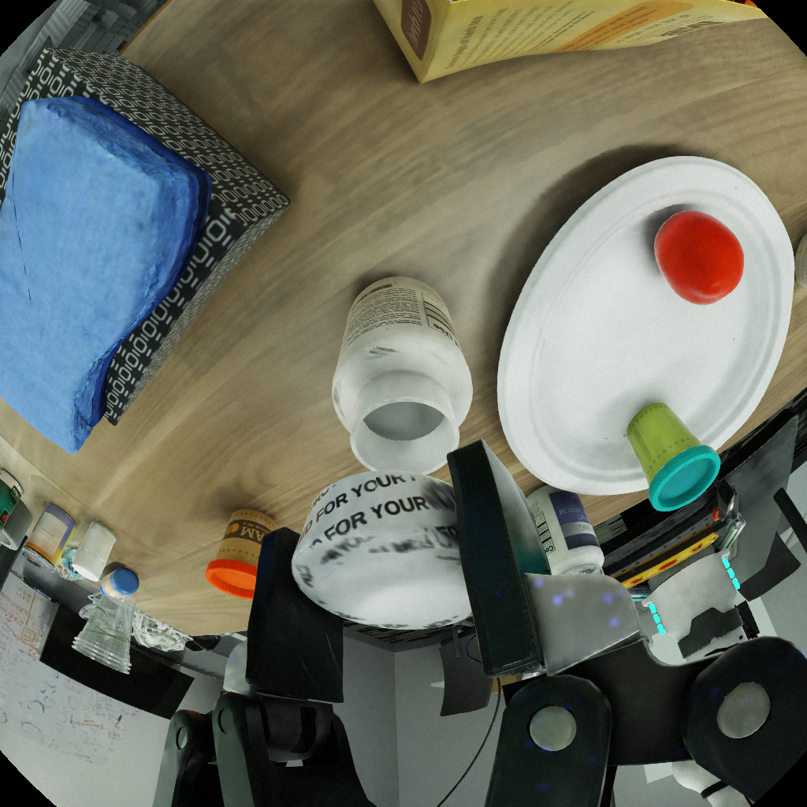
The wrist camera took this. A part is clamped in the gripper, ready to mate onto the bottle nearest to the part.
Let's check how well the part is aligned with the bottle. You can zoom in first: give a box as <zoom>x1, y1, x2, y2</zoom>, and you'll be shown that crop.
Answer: <zoom>210, 290, 610, 690</zoom>
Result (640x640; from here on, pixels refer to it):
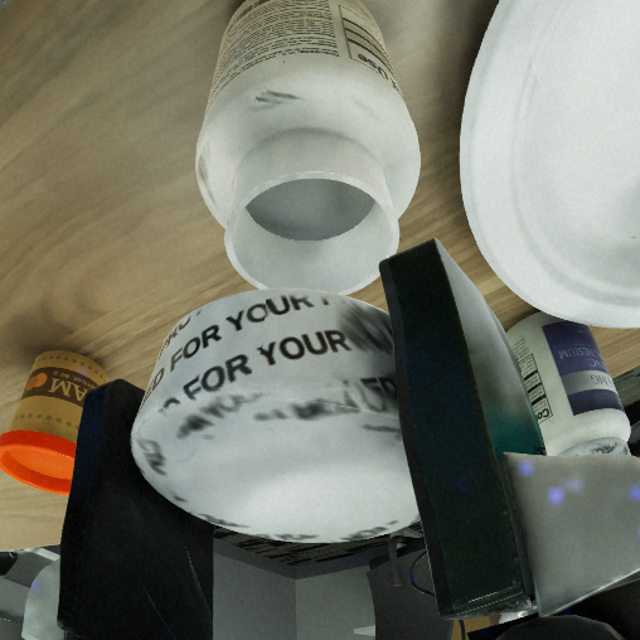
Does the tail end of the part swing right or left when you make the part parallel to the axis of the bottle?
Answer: right
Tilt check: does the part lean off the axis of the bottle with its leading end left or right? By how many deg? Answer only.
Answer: 5° right
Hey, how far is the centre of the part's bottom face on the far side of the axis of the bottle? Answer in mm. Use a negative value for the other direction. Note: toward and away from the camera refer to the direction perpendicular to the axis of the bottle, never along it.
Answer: -2.0
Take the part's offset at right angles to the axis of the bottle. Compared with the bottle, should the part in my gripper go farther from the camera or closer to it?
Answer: It should go farther from the camera.
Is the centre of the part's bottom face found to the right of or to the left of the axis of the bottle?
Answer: left
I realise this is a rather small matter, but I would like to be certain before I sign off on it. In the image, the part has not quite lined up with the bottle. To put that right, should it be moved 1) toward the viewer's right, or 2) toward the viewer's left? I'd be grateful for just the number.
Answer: 1
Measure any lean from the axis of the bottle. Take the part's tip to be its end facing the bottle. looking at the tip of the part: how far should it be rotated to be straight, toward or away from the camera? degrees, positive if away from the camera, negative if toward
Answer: -6°
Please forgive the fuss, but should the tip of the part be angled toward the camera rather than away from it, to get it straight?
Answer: Yes
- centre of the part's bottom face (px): [301, 381]
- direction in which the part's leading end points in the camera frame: [0.06, -0.52, 0.85]
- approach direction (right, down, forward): [-0.03, -0.60, 0.80]
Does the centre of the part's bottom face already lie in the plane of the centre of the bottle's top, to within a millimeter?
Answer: no
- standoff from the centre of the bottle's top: 29.9 mm
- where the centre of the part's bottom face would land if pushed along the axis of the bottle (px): [297, 235]
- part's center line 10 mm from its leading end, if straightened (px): [303, 445]
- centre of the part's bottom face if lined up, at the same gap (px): [320, 388]
